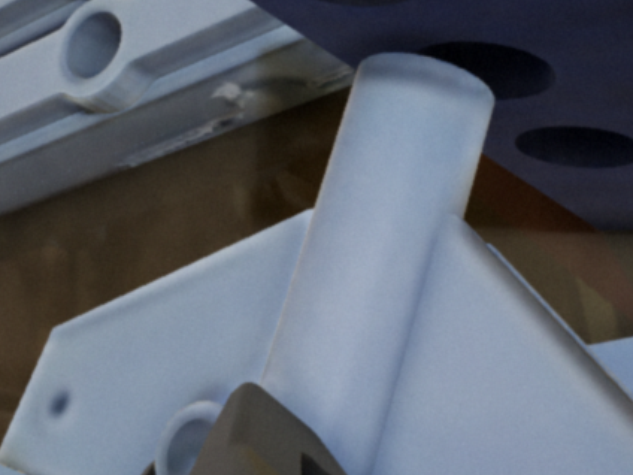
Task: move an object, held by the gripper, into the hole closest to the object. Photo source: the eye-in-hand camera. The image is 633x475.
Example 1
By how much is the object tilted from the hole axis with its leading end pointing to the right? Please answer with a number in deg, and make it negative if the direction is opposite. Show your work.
Leading end at (426, 83)
50 mm back along its center line: (340, 379)
If it were straight, that would be at (382, 389)
The difference has a component of 42.8 px to the left
At about 6.63 px/mm, that's 42.8 / 6.63 = 6.5 mm
Its tail end leans asin(6.5 / 50) = 7° that way, so its leading end points to the right
Answer: 7
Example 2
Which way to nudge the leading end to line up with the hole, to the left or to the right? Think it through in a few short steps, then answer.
Leading end at (426, 83), hole at (480, 72)
Gap along the axis ≈ 3.3 mm
Pushed straight in, it lands at (429, 64)
Its miss has a component of 52.0 px to the left
Scale that way ≈ 6.15 px/mm
Offset = 52.0 / 6.15 = 8.5 mm
Answer: right
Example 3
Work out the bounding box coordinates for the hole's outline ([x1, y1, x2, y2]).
[406, 41, 556, 99]
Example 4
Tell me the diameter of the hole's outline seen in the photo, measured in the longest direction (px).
150
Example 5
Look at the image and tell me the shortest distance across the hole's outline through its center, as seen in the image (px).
57
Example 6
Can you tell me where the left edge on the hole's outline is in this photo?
(406, 63)
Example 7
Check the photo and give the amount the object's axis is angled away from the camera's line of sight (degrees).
68
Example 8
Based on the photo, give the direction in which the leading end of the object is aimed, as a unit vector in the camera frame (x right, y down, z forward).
[0.30, -0.92, 0.25]
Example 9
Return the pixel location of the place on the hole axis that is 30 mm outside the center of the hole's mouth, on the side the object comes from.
(457, 249)
